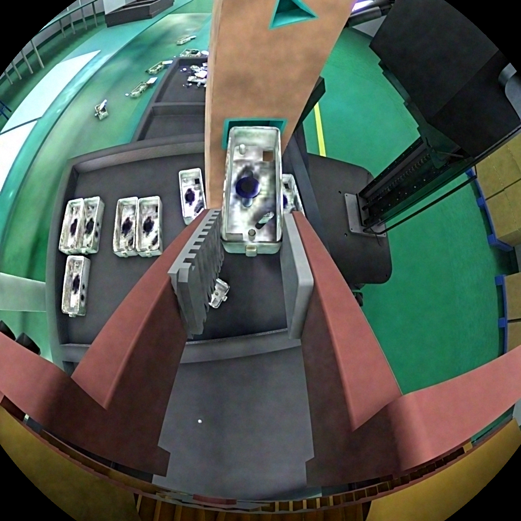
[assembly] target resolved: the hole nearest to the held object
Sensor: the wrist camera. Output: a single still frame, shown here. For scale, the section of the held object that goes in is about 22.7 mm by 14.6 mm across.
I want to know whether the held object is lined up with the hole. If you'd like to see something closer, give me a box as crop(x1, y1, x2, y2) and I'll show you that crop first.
crop(170, 100, 360, 290)
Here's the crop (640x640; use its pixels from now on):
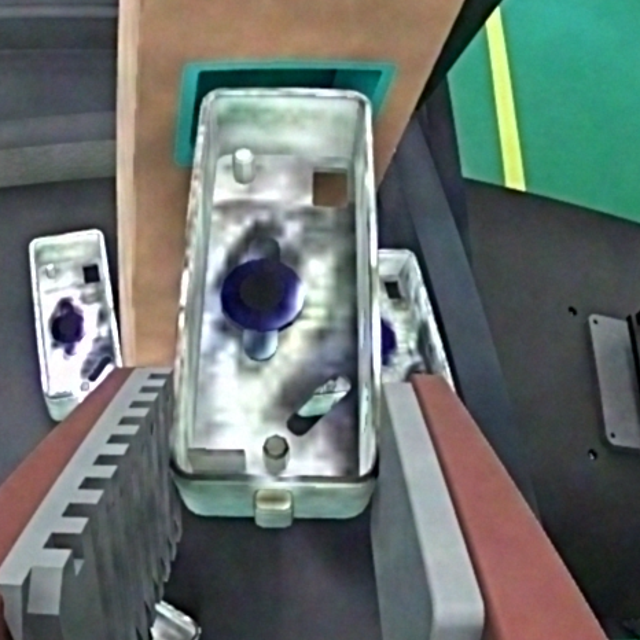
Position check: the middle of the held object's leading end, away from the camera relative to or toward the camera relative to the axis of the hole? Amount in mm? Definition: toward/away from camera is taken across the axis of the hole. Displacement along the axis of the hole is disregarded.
Toward, 0.4 mm
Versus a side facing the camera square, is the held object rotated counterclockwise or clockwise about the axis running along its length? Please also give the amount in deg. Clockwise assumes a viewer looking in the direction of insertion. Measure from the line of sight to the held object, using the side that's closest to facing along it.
Counterclockwise, 1°
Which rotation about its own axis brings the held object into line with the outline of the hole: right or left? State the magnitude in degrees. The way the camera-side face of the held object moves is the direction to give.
Right, 10°
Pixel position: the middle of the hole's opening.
(282, 113)
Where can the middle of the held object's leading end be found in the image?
(286, 116)
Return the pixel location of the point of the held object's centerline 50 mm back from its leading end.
(275, 439)
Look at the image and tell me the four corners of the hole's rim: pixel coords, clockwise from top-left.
(198, 70), (383, 70), (351, 152), (187, 159)
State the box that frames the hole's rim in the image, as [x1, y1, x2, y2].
[187, 70, 383, 159]
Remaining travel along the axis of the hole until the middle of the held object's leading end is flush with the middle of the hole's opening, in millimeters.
1.4 mm
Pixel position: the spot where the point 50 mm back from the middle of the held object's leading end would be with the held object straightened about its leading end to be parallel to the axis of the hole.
(382, 428)
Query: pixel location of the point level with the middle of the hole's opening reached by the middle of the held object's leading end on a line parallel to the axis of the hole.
(284, 110)
